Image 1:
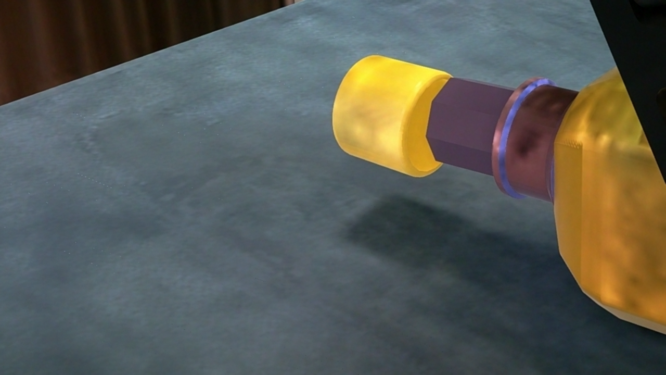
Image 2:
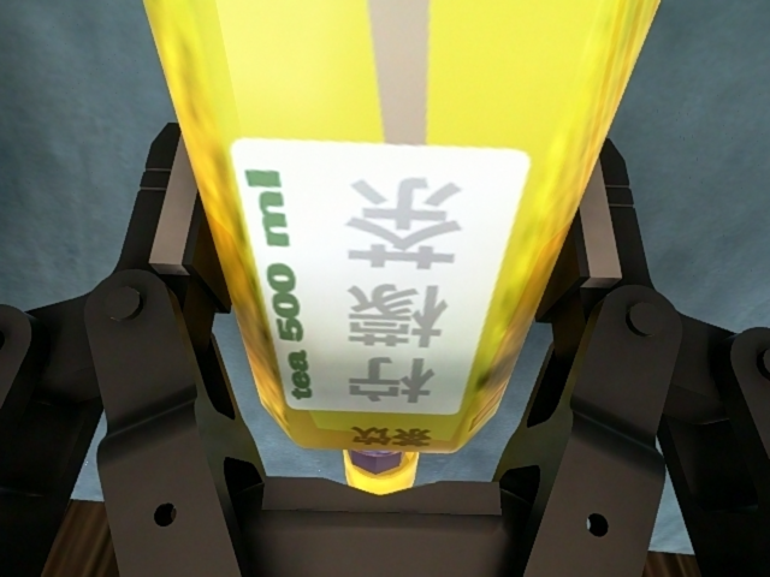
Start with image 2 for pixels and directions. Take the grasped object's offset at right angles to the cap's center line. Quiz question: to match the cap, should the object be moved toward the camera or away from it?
Away from it

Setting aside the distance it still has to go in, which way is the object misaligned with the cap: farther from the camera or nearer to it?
Nearer

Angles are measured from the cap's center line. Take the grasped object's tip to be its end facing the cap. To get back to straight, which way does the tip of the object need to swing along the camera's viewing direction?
Toward the camera

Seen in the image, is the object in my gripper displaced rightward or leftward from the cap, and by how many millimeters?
Leftward, 1.8 mm
